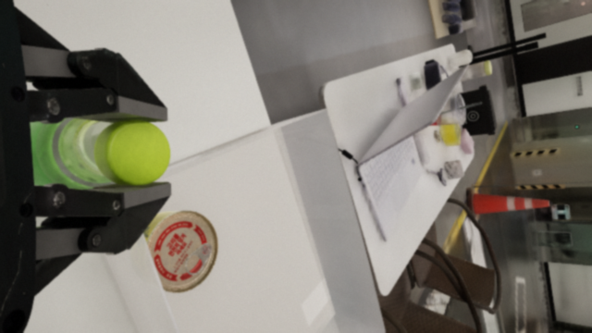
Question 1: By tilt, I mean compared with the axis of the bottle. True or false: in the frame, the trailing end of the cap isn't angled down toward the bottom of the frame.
False
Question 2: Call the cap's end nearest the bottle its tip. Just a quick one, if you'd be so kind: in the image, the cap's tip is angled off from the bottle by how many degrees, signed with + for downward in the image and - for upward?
-6°
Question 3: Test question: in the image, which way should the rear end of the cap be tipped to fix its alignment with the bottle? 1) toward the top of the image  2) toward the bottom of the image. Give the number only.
1
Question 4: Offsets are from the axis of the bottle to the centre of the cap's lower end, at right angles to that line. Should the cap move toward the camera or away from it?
away
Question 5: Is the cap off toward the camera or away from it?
toward
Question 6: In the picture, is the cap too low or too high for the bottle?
It's too low in the picture.
